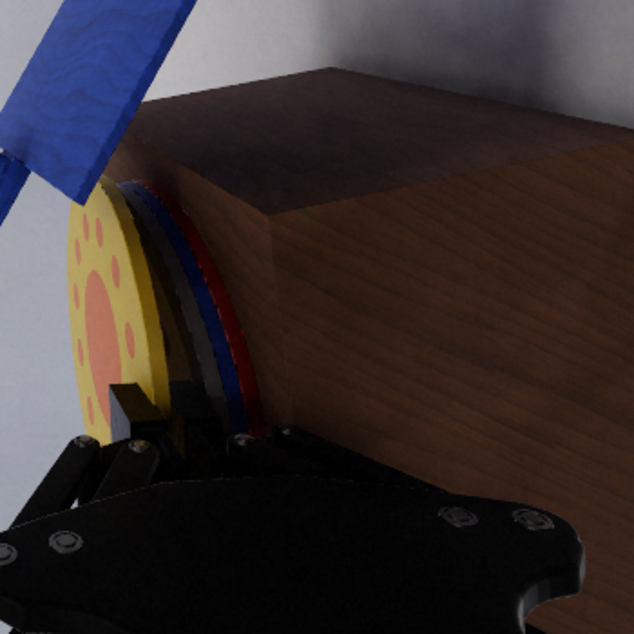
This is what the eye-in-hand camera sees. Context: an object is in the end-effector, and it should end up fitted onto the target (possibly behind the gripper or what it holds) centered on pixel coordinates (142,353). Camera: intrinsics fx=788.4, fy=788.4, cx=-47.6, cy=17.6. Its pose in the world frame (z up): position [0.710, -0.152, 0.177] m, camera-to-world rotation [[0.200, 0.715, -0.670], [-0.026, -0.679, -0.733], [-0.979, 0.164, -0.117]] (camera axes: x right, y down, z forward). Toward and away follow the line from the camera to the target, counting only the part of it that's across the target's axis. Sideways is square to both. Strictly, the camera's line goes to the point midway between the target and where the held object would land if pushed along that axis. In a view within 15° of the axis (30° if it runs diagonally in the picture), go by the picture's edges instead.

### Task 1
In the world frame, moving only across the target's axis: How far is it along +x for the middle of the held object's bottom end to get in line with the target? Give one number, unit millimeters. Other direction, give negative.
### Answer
2

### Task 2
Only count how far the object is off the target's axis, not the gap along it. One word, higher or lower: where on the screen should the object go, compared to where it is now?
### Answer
lower

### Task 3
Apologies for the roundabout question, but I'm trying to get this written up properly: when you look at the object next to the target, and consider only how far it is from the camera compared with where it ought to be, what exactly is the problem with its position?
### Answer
It's too close to the camera

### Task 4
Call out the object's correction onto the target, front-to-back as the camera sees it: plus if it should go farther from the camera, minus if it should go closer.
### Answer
+5 mm

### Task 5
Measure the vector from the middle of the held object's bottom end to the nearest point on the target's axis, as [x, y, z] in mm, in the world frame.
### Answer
[1.8, -5.3, 0.0]

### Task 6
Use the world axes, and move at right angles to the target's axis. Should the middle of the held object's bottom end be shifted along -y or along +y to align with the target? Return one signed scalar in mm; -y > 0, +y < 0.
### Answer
5

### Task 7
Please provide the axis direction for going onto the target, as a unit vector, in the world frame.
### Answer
[0.00, 0.00, -1.00]
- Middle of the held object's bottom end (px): [116, 346]
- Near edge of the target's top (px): [194, 343]
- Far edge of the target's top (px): [106, 360]
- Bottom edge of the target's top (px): [196, 549]
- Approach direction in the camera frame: [0.98, -0.16, 0.12]
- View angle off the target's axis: 75°
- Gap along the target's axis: 7 mm
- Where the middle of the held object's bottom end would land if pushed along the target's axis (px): [142, 340]
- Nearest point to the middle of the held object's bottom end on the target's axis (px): [116, 359]
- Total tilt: 8°
